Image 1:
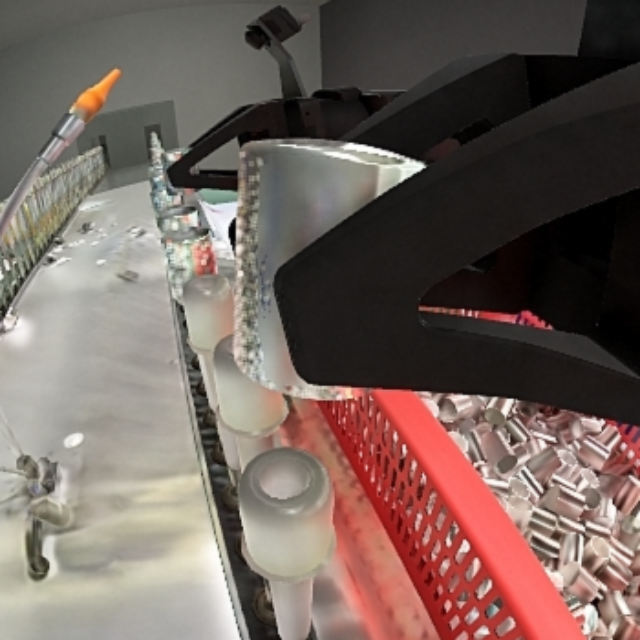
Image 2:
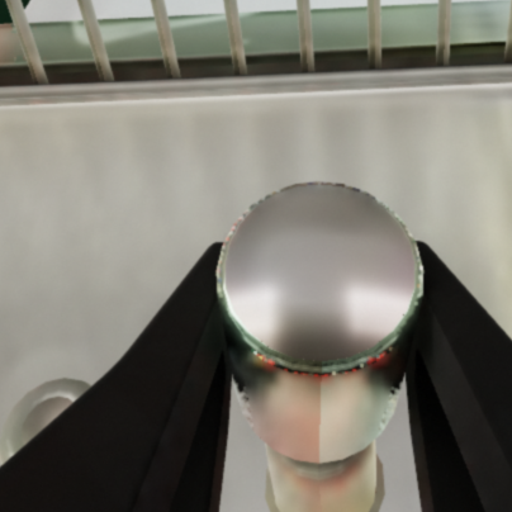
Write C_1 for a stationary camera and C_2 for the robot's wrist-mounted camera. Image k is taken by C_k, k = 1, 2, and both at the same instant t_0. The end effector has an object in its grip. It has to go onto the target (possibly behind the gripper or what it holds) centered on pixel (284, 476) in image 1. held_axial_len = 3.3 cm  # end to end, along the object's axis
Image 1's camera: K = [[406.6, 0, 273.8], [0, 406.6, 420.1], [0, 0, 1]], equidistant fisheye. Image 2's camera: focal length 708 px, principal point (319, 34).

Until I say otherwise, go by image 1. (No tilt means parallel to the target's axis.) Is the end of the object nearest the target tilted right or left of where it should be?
left
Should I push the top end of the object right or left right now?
Left
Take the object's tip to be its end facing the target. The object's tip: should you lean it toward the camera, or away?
away
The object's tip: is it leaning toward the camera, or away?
toward
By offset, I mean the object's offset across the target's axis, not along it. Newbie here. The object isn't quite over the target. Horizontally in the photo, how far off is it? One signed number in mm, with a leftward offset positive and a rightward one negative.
-5 mm
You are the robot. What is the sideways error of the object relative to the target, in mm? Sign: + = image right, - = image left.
+5 mm
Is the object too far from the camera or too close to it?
Too far from the camera, by 3 mm.
